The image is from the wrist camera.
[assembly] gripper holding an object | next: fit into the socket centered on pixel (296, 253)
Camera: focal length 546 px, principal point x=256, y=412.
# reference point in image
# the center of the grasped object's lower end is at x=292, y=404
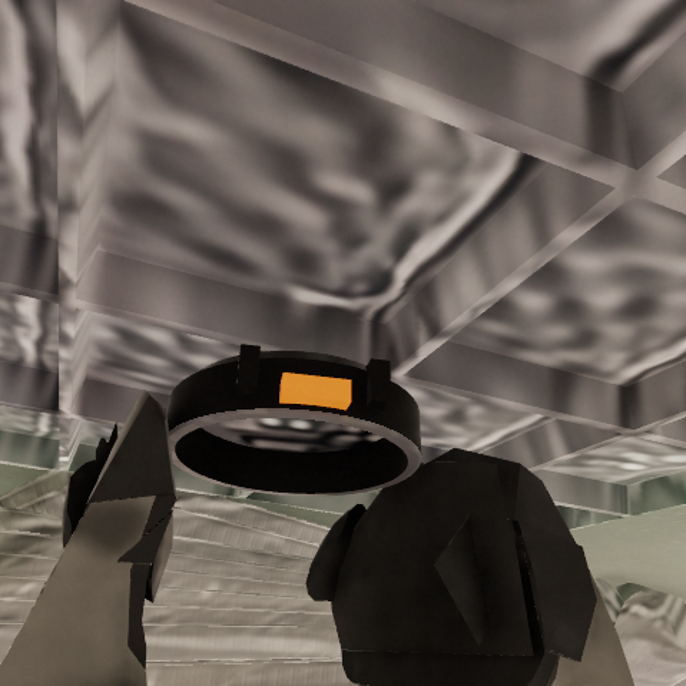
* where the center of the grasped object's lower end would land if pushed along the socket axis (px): x=295, y=346
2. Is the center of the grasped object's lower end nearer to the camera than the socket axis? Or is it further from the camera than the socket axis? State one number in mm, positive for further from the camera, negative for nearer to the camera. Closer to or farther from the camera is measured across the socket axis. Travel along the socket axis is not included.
28.0
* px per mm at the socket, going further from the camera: 4.3
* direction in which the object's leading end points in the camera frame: [0.07, -0.91, 0.40]
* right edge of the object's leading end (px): x=407, y=410
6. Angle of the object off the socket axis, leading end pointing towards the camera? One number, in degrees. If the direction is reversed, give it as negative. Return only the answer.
1
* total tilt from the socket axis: 1°
